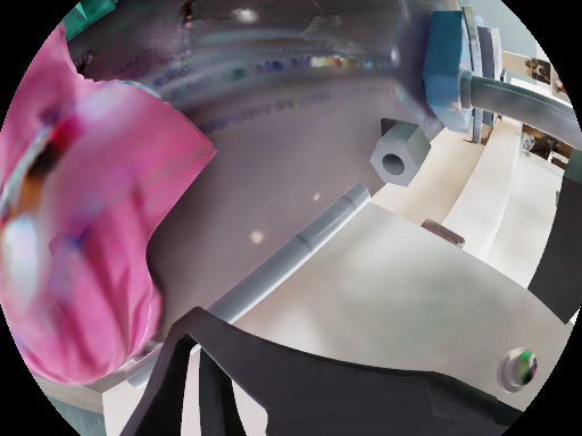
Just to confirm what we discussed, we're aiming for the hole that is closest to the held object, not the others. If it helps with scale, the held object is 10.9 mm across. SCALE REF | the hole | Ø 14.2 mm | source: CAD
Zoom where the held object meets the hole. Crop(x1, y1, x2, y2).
crop(300, 120, 440, 260)
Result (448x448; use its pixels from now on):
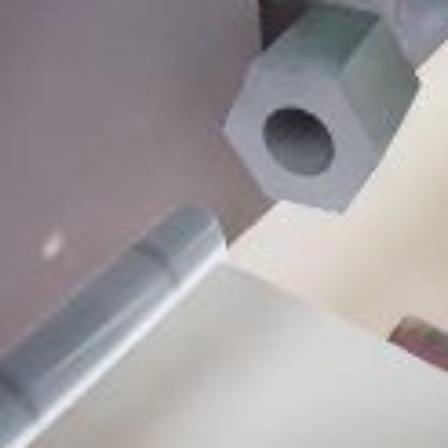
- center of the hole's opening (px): [298, 142]
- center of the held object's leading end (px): [198, 230]
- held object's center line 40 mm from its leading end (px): [15, 397]
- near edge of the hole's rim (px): [318, 118]
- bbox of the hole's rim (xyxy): [263, 107, 334, 176]
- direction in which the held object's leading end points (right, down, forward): [0.73, -0.58, 0.35]
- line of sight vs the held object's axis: 50°
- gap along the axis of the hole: 29.8 mm
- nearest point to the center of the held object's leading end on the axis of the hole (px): [223, 237]
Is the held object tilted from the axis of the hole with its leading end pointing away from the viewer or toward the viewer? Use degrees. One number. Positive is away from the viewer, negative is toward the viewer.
-1
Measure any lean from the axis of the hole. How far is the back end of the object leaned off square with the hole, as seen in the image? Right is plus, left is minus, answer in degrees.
-4°
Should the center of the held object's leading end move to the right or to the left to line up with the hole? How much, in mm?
right, 3.5 mm
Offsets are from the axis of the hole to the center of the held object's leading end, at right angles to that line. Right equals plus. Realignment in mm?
3.5 mm
